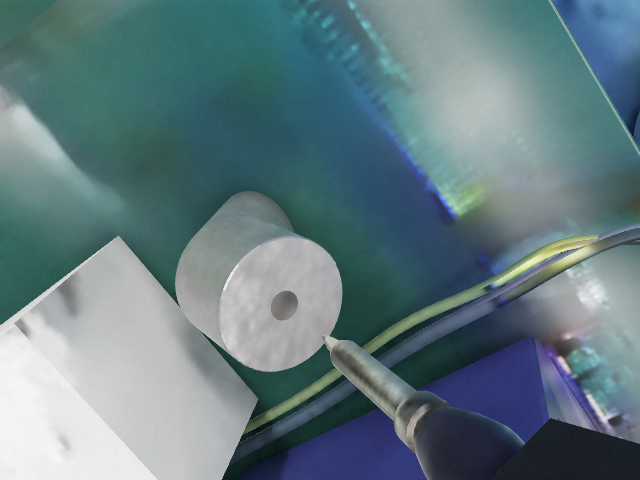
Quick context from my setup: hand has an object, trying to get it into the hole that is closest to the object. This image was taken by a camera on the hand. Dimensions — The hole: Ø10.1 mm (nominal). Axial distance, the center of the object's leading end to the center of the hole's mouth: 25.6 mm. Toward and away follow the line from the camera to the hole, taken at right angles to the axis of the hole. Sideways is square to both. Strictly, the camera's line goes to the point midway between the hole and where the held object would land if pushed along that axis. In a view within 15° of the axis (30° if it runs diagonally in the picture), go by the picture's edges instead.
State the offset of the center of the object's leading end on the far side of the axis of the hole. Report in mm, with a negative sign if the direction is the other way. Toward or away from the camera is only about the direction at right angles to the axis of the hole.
-0.5
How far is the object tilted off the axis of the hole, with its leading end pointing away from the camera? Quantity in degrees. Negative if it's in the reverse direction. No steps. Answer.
11
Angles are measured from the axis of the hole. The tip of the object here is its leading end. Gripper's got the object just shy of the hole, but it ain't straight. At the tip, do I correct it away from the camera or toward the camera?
Toward
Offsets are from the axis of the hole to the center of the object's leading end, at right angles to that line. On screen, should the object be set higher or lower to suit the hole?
higher
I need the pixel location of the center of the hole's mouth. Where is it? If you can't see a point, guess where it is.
[284, 305]
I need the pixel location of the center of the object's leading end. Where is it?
[322, 335]
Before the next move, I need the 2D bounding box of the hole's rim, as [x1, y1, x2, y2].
[270, 290, 298, 320]
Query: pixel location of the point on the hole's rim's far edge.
[295, 312]
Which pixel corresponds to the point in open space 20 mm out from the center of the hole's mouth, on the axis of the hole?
[317, 324]
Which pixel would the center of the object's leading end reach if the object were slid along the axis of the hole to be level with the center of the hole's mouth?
[280, 310]
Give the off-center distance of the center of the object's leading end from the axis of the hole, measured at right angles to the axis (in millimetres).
2.0
